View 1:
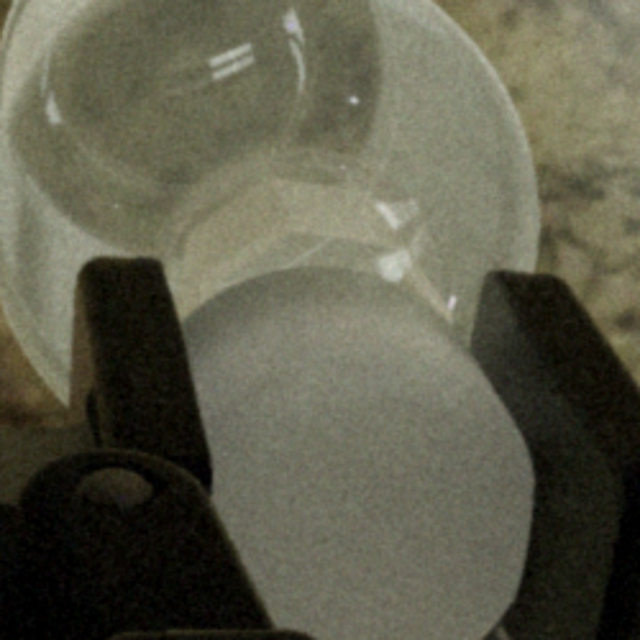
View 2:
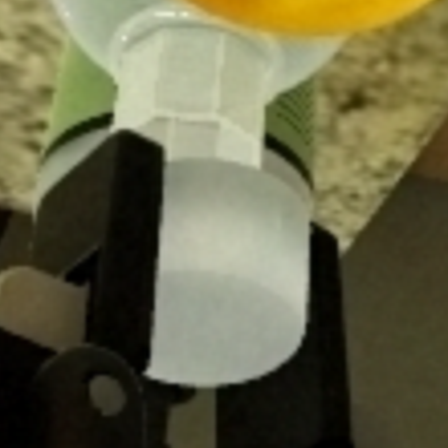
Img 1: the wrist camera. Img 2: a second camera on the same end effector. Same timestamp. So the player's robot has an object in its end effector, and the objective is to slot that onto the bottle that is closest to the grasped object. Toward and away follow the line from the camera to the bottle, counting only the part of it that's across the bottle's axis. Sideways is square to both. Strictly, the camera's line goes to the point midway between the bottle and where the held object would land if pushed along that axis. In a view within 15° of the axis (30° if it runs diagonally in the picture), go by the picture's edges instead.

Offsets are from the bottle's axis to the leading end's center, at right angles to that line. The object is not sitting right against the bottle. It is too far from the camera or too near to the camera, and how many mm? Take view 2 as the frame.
Too near to the camera, by 2 mm.

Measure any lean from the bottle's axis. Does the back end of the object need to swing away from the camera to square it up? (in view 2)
Yes

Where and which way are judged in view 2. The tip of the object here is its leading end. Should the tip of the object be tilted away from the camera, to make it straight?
No

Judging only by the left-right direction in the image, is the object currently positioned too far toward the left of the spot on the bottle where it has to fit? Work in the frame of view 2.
No

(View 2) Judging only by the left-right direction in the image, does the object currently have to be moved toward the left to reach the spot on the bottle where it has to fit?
Yes
